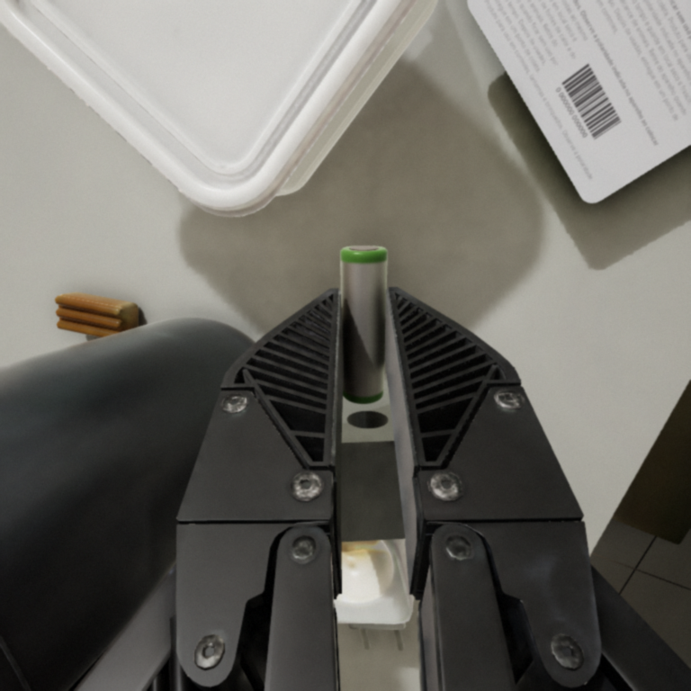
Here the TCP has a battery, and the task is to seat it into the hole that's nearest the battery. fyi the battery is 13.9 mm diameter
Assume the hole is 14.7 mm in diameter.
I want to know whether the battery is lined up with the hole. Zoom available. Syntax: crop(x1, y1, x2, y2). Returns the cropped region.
crop(230, 280, 470, 520)
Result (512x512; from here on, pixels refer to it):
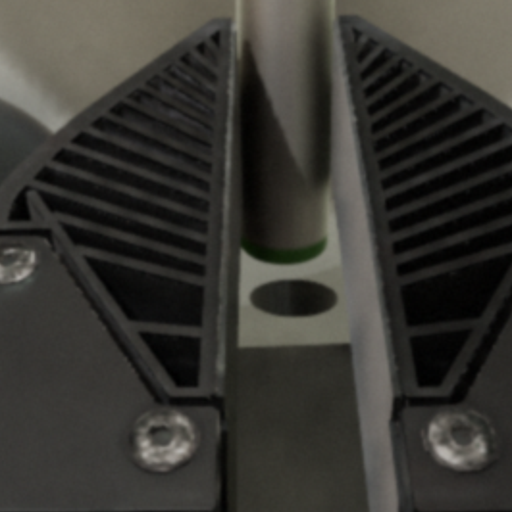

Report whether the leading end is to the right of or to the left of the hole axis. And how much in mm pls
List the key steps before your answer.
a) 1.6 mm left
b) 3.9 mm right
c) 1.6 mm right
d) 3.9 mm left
Leading end at [283, 251], hole at [293, 297]
Gap along the axis ≈ 10.1 mm
Pushed straight in, it lands at [283, 309]
Its miss has a component of 9.8 px to the left
Scale that way ≈ 6.09 px/mm
Offset = 9.8 / 6.09 = 1.6 mm
Answer: a

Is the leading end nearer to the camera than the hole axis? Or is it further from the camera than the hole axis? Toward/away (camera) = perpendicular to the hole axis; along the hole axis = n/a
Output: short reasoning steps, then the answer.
Leading end at [283, 251], hole at [293, 297]
Gap along the axis ≈ 10.1 mm
Pushed straight in, it lands at [283, 309]
Its miss has a component of 12.5 px nearer to the camera
Scale that way ≈ 2.63 px/mm
Offset = 12.5 / 2.63 = 4.8 mm
Answer: Nearer

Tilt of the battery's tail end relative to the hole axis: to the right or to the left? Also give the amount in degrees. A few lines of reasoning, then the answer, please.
Leading end at [283, 251]
30 mm back along its center line: [284, 71]
If it were straight, that would be at [283, 65]
The difference has a component of 1.1 px to the right
At about 6.75 px/mm, that's 1.1 / 6.75 = 0.2 mm
Its tail end leans asin(0.2 / 30) = 0° that way
Answer: 0°

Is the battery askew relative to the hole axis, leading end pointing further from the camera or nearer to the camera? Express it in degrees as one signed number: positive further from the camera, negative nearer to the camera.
7

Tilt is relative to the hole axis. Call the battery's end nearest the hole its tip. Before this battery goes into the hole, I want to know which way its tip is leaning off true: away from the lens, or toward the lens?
Away from the lens
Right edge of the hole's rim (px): [337, 297]
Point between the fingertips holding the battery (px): [285, 100]
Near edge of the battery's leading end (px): [283, 272]
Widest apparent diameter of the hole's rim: 89 px
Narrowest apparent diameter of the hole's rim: 38 px
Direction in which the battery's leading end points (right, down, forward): [0.01, 0.93, 0.37]
